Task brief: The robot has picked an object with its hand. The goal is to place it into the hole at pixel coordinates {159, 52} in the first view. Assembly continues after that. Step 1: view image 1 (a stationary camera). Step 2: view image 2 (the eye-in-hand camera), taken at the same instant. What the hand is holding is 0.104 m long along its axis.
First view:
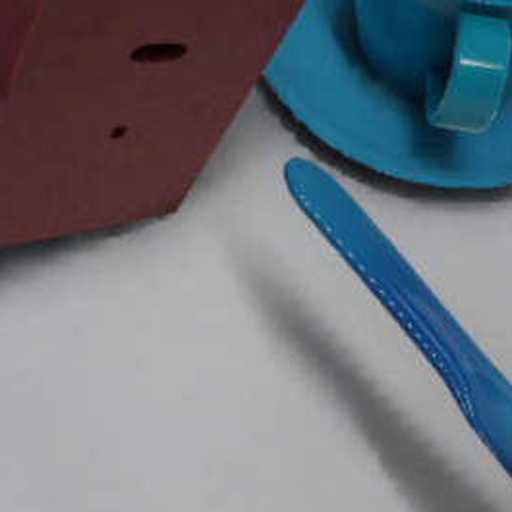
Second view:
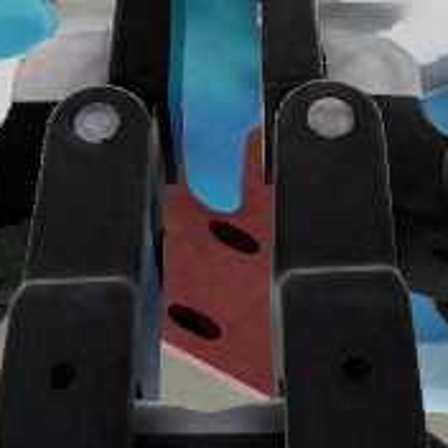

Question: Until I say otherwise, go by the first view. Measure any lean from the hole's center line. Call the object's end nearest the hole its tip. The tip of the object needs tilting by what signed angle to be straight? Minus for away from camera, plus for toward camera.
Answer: -14°

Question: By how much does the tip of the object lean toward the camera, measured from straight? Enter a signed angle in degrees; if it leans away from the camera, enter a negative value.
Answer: 14°

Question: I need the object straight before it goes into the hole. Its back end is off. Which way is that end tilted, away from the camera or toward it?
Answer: Away from the camera.

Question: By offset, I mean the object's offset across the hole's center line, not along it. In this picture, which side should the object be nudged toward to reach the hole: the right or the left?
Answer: It should be nudged toward the left.

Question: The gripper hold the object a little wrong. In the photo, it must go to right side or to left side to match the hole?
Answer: Left side

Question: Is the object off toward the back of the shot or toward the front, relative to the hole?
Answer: Toward the back

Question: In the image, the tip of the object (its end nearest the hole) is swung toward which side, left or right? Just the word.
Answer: left

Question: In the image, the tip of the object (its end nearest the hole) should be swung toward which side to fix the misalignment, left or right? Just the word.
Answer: right
